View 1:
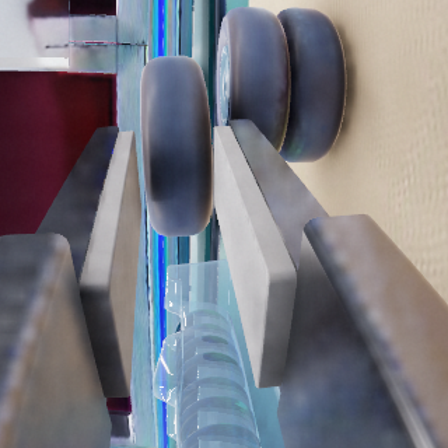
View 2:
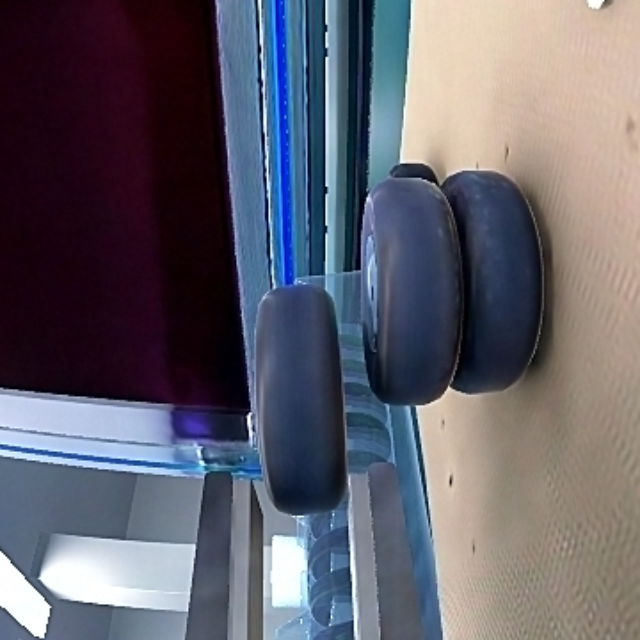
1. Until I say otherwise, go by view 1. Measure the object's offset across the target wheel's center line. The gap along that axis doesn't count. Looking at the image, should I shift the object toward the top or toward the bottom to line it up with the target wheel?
Shift it toward the top of the image.
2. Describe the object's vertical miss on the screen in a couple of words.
Too far down
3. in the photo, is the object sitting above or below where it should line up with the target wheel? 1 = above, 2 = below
2
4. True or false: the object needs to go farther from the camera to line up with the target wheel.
True
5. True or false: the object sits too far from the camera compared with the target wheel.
False
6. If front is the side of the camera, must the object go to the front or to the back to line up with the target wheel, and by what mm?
To the back, 12.7 mm.
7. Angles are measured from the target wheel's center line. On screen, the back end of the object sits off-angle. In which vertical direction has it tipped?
Down
